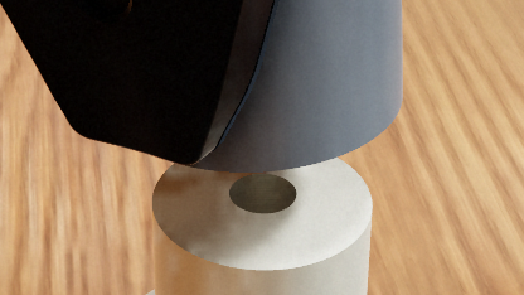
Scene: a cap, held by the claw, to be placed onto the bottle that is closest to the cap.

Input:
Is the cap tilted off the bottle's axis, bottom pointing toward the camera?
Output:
Yes
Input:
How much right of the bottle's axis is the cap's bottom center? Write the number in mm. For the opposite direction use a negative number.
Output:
-0.6
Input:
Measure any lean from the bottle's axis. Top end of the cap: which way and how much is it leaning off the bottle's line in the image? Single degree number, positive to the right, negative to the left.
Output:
-4°
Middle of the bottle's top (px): (262, 193)
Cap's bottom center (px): (258, 94)
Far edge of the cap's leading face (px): (260, 30)
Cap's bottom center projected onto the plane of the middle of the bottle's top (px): (257, 192)
